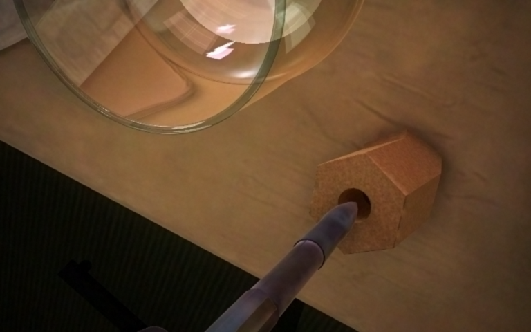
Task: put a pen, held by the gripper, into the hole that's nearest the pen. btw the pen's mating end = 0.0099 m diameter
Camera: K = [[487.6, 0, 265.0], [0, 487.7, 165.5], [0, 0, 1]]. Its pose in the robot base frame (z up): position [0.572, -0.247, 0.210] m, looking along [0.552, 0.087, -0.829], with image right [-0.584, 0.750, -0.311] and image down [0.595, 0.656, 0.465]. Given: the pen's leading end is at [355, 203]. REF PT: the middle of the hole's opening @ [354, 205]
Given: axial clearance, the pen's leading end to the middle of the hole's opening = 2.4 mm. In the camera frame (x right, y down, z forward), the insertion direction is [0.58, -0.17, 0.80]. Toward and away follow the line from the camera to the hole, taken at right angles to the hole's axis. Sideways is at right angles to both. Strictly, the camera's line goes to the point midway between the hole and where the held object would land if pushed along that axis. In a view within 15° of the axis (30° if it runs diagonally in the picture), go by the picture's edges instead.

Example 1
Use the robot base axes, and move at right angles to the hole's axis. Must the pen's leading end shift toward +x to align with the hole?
Yes

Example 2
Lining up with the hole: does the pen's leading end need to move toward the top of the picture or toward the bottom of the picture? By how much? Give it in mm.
Down, 0.4 mm

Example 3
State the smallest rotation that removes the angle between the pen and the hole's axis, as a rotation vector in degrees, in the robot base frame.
[8, 6, 2]

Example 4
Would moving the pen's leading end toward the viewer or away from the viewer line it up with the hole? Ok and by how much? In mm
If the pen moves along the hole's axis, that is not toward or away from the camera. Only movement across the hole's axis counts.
Away, 2.2 mm

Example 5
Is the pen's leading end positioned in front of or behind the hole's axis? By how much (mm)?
In front, 2.2 mm

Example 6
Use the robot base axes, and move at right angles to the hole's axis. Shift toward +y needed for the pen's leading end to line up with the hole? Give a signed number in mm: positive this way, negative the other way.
0.1

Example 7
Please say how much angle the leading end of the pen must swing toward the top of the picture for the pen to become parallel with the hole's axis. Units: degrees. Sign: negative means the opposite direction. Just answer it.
-7

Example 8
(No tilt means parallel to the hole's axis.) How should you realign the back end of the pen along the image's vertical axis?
Tilt it up

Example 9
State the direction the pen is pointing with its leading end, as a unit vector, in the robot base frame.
[0.11, 0.25, -0.96]

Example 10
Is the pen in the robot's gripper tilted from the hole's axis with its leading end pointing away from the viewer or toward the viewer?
Away

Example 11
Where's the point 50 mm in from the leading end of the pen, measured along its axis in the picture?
[308, 254]

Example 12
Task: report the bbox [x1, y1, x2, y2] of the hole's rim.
[338, 188, 370, 222]

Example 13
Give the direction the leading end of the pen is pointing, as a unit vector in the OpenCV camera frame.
[0.42, -0.22, 0.88]

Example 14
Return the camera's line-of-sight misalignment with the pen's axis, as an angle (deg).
23°

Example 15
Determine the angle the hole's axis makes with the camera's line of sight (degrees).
29°

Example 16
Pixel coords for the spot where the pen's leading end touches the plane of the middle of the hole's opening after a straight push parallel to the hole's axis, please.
[358, 202]

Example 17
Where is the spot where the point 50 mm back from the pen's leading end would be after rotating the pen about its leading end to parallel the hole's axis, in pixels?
[281, 244]

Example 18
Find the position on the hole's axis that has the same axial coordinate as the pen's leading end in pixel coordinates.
[351, 207]
